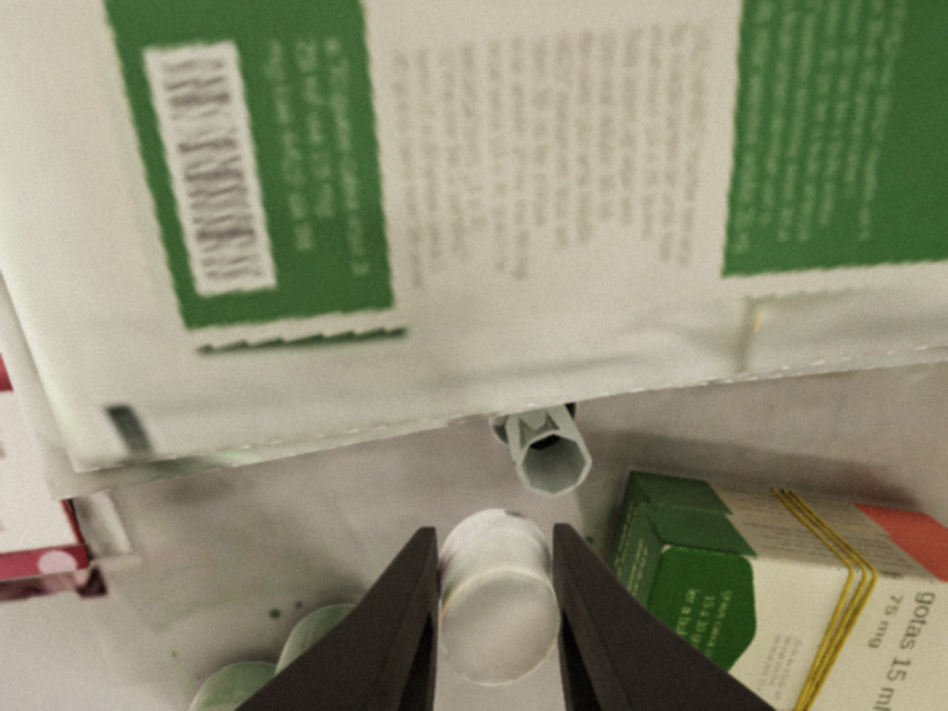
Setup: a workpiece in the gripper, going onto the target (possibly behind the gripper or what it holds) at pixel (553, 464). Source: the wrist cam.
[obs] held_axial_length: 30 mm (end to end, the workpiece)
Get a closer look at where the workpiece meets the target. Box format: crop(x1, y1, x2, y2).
crop(240, 301, 650, 711)
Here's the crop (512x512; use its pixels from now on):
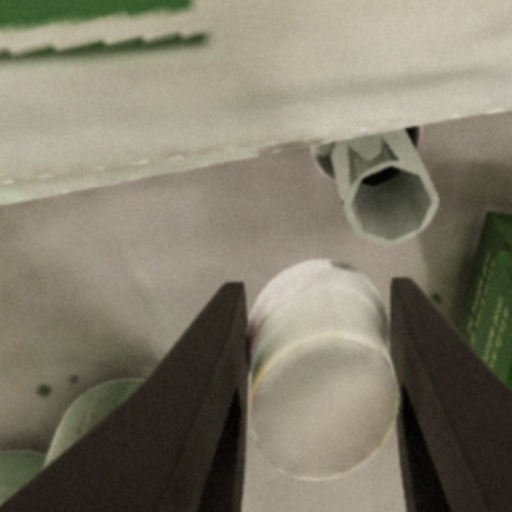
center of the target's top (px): (391, 204)
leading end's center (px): (315, 323)
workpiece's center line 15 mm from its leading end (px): (319, 361)
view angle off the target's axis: 28°
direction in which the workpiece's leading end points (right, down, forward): [-0.01, -0.01, 1.00]
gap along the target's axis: 18.5 mm
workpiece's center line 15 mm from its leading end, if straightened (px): (321, 387)
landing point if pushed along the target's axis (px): (309, 262)
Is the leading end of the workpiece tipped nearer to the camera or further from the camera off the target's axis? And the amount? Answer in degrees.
15° further
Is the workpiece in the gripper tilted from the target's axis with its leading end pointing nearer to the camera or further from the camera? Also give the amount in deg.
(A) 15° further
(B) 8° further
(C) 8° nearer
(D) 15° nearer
A
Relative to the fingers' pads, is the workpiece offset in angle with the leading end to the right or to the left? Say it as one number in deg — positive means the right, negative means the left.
-2
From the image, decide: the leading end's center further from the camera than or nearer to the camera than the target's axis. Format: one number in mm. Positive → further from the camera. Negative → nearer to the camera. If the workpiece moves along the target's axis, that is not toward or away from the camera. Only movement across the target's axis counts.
8.2
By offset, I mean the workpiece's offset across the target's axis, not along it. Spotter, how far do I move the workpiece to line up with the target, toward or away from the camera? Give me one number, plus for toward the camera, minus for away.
+8.2 mm
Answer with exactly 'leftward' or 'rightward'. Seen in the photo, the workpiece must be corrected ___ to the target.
rightward
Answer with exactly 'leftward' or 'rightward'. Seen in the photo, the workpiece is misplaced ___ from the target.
leftward
